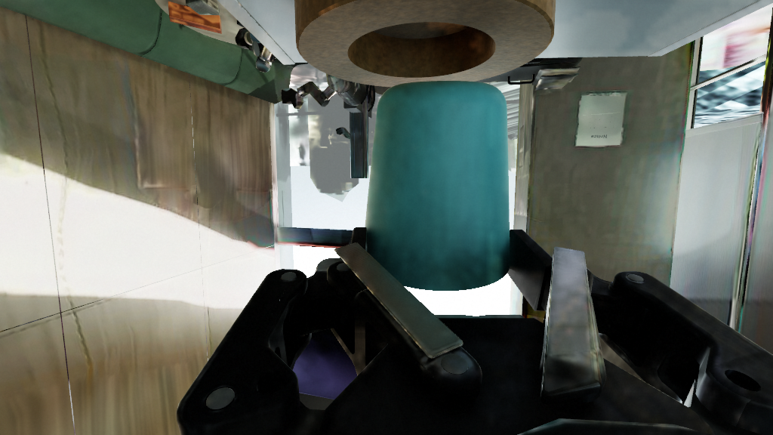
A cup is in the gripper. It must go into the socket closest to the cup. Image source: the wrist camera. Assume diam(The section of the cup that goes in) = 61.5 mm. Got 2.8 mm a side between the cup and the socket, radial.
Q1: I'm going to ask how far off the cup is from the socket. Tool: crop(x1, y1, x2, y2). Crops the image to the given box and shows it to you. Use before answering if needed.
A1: crop(270, 0, 660, 390)
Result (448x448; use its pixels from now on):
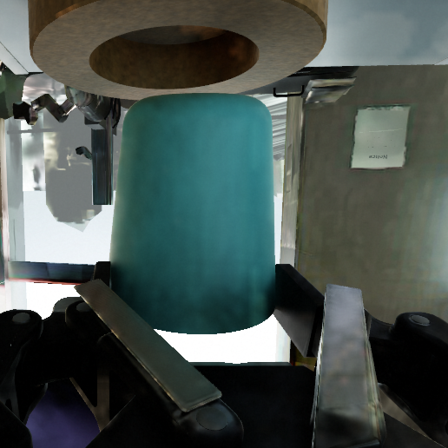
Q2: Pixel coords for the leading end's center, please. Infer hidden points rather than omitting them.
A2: [196, 97]
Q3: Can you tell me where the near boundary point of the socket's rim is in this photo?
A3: [169, 25]
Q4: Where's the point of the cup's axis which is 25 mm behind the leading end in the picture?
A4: [193, 162]
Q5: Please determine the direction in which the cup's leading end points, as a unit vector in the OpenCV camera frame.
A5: [0.00, -0.96, -0.28]
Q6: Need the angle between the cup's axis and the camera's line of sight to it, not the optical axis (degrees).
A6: 85
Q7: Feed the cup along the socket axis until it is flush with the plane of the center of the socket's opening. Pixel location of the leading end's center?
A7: [197, 60]
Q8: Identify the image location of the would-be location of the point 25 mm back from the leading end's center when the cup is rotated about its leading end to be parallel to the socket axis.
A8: [195, 162]
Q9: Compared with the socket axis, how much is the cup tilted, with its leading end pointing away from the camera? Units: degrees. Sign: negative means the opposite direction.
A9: -10
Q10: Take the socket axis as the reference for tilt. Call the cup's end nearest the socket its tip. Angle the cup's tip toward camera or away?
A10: away
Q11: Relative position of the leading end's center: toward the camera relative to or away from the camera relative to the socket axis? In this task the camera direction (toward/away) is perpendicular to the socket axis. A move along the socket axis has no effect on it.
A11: Toward
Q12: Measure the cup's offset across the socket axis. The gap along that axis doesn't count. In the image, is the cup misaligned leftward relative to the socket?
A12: No
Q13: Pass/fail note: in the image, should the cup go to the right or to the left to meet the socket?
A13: To the left
